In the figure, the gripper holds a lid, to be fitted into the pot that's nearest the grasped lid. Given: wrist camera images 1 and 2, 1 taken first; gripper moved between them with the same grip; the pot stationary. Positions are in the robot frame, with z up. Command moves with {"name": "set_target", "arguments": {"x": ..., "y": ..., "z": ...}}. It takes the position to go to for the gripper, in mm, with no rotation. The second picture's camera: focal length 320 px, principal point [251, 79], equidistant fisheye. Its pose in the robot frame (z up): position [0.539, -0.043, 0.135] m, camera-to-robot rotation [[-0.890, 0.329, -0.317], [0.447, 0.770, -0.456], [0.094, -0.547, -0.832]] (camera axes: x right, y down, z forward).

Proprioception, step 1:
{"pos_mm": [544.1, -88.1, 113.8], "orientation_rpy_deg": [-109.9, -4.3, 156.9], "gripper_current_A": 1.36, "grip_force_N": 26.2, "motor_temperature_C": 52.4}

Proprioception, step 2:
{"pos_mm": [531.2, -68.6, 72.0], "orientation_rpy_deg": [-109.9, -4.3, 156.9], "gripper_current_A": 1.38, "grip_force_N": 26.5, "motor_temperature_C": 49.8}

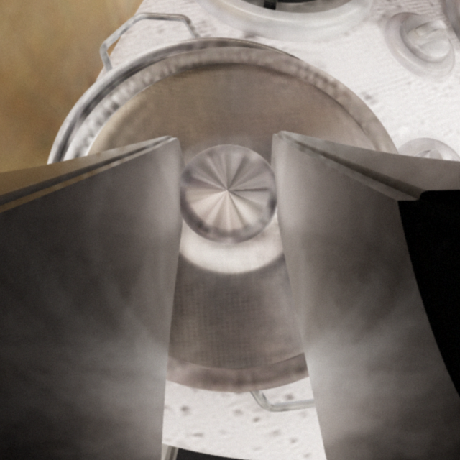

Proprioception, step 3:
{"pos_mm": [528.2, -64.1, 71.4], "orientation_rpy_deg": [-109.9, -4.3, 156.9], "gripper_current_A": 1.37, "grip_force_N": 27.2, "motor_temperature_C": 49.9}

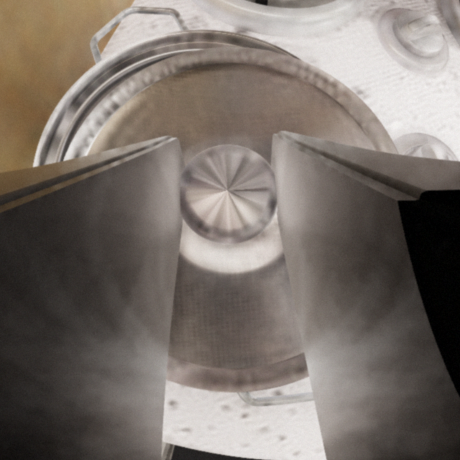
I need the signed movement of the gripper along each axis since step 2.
[-3.0, 4.5, -0.6]
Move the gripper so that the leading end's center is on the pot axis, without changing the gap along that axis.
{"name": "set_target", "arguments": {"x": 531.4, "y": -77.3, "z": 71.4}}
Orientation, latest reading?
[-109.9, -4.3, 156.9]
